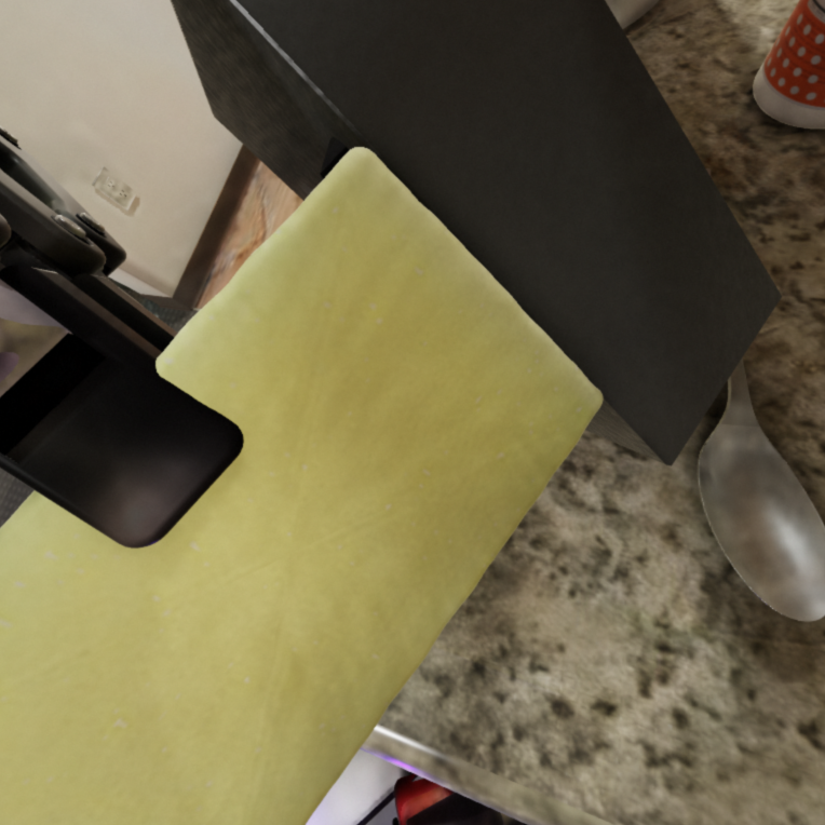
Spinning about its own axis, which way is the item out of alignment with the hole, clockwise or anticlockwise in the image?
It's out anticlockwise.

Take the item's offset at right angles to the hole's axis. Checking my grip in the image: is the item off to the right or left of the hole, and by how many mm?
Right, 8.2 mm

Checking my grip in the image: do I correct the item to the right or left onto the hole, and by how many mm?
Left, 8.2 mm

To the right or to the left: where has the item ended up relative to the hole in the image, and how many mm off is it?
To the right, 8.2 mm

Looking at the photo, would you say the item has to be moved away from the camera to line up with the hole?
Yes

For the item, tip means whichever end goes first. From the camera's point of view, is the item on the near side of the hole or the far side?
The near side.
